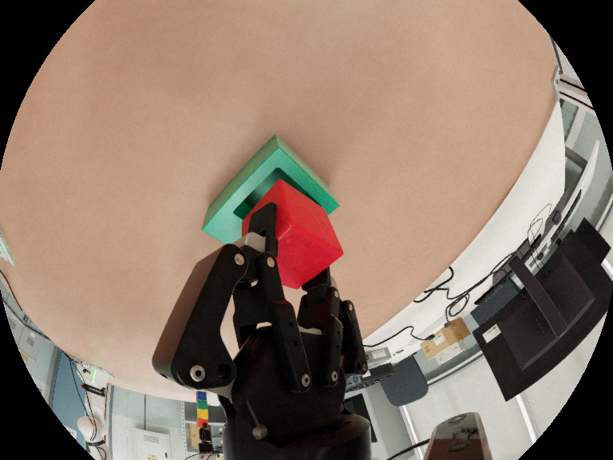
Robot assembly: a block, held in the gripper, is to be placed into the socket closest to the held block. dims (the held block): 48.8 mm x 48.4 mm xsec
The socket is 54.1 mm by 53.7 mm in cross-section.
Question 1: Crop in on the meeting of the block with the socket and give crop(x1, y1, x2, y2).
crop(190, 110, 350, 270)
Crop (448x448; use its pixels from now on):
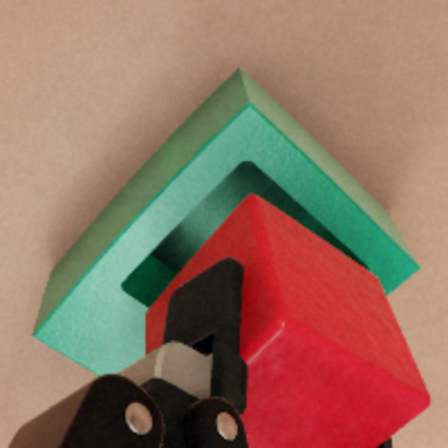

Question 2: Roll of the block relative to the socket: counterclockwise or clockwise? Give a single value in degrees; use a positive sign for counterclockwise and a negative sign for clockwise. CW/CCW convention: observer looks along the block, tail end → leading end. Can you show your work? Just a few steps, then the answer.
Across its leading end, its midline runs from (211, 345) to (319, 235)
Matched to the socket, that would run from (205, 342) to (325, 239)
So it's rolled about 6° counterclockwise
Answer: +6

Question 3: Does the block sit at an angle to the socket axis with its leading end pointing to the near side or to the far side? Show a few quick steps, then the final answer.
If it were straight, the block would be seen about 36° from end-on
It's seen about 40° from end-on
Its tail end leans 40 - 36 = 4° to the far side, so its leading end points to the near side
Answer: near side

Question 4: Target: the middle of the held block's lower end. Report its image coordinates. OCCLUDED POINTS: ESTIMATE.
(262, 293)

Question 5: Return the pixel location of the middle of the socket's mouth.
(247, 278)

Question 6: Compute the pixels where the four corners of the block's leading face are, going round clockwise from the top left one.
(250, 188), (379, 276), (272, 375), (143, 312)

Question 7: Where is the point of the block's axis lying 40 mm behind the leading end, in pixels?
(285, 400)

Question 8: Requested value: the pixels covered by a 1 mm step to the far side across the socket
2.8

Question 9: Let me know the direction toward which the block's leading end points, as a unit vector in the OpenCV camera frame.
[-0.21, -0.68, 0.70]

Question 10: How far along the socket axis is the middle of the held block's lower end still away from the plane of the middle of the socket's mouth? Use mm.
8.1 mm

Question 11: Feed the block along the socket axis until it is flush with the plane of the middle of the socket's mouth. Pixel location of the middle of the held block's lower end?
(259, 277)
